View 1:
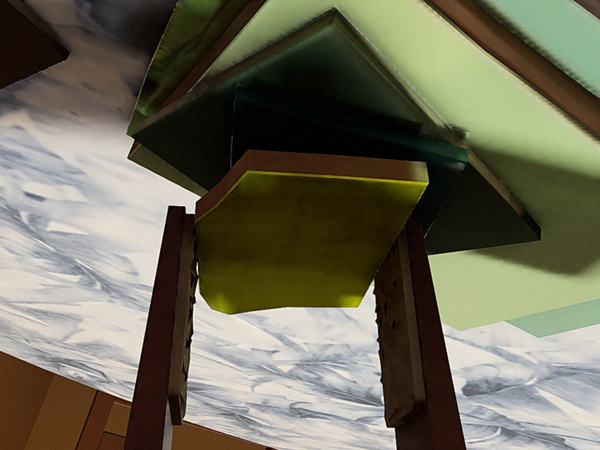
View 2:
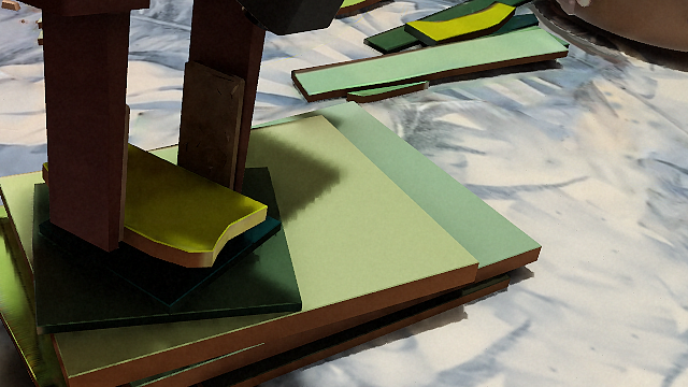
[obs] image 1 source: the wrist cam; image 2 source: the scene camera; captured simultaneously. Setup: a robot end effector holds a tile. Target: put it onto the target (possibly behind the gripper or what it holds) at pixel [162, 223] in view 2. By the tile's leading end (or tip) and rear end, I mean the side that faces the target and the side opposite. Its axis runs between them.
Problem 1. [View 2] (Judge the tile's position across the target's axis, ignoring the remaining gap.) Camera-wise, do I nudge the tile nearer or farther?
farther

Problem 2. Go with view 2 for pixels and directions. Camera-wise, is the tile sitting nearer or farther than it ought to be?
nearer

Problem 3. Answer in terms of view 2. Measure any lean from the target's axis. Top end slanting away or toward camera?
away

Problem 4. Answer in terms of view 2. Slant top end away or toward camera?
toward

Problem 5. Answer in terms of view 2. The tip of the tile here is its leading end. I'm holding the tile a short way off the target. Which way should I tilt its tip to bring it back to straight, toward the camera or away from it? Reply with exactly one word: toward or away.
away

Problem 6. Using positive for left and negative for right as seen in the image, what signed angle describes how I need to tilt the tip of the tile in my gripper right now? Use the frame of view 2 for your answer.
-7°

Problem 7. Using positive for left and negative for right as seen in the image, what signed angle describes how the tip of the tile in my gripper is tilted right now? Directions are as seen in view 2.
7°

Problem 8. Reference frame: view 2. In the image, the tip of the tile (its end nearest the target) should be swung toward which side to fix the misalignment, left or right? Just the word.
right

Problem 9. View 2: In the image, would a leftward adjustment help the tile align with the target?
No

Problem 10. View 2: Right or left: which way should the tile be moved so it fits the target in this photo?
right
